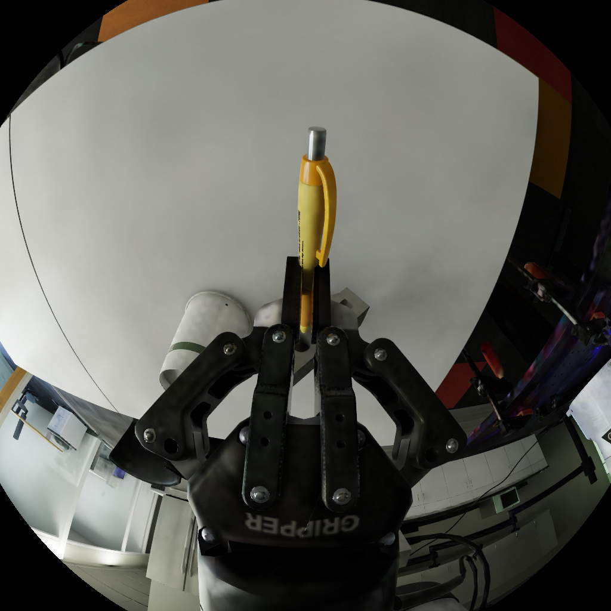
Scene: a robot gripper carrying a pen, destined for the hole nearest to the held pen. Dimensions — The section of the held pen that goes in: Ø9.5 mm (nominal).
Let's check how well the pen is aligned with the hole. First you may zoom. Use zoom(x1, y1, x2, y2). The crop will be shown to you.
zoom(250, 300, 350, 400)
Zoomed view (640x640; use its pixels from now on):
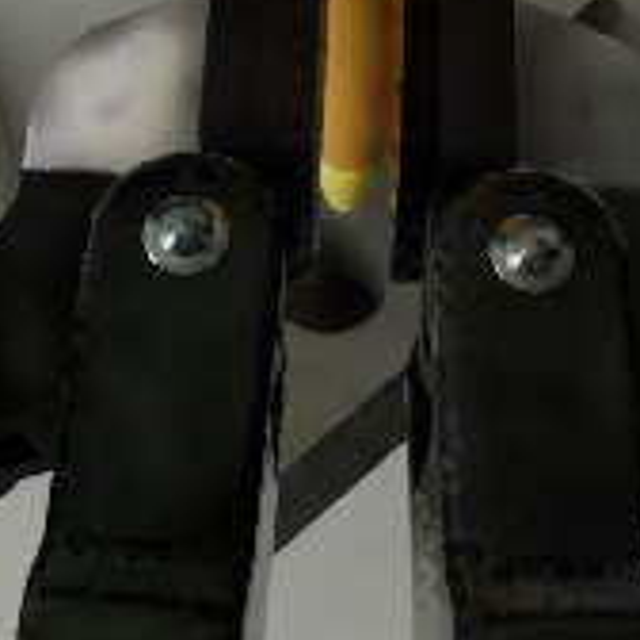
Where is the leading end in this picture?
(345,196)
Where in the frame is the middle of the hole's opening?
(327,275)
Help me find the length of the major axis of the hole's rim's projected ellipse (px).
124
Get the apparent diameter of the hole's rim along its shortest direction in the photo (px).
114
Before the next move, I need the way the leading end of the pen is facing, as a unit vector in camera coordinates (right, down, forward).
[-0.03, 0.52, 0.85]
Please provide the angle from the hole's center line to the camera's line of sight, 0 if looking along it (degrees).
22
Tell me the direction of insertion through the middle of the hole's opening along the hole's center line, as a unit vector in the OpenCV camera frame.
[-0.02, 0.52, 0.85]
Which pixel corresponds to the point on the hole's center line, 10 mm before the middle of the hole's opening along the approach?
(327,242)
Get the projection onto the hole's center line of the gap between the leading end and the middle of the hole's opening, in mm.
13.0
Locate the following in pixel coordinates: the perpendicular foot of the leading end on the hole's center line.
(327,231)
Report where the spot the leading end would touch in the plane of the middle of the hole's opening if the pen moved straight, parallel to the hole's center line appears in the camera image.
(344,242)
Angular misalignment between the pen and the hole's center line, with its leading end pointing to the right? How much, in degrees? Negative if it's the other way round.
-1
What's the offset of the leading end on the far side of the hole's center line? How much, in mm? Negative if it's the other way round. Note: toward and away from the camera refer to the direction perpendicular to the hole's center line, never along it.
+4.5
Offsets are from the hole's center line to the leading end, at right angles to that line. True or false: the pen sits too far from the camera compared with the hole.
True
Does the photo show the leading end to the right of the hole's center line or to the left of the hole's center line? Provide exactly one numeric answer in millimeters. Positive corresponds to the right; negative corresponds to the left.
+2.0
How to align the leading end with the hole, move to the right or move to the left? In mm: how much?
2.0 mm left
